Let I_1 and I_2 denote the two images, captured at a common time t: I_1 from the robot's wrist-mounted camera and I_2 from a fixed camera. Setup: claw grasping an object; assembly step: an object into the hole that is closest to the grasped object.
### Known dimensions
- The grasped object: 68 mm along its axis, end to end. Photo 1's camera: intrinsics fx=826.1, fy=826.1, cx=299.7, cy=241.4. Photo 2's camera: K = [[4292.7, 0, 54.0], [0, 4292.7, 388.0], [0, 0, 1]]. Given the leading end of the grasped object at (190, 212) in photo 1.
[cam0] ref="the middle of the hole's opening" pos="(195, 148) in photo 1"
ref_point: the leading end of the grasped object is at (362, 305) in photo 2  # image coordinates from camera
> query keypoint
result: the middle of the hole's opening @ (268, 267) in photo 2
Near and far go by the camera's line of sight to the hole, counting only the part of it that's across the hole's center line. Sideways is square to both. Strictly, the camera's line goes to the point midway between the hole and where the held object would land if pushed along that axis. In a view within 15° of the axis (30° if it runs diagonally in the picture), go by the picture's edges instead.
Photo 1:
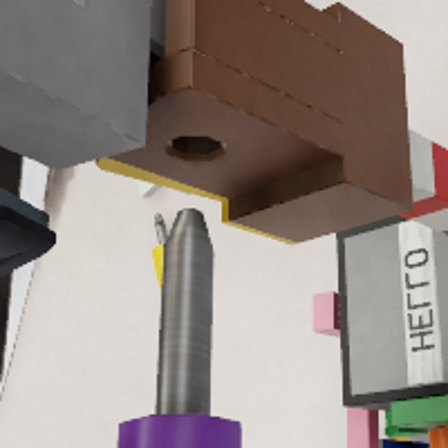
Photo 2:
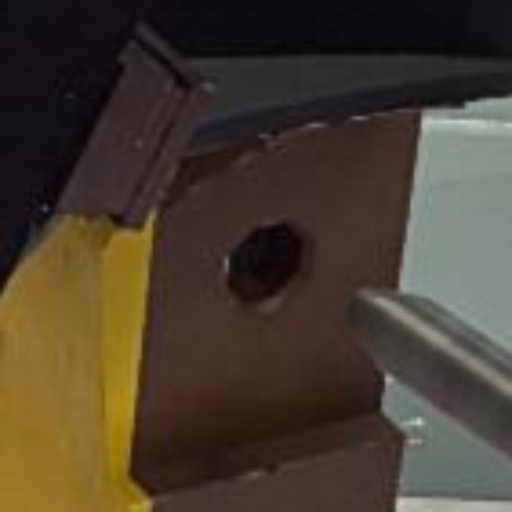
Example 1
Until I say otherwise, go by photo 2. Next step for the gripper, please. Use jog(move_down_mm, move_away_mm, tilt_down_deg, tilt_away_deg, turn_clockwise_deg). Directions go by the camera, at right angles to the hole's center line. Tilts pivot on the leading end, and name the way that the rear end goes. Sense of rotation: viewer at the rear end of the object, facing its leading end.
jog(3.0, 0.4, 6, 1, 0)
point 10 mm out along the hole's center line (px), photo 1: (194, 211)
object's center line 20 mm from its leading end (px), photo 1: (185, 349)
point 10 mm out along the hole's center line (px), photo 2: (332, 326)
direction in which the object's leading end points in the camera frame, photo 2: [-0.55, -0.43, 0.72]
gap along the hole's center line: 11.2 mm
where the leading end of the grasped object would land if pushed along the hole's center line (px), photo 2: (290, 238)
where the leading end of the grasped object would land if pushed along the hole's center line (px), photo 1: (191, 139)
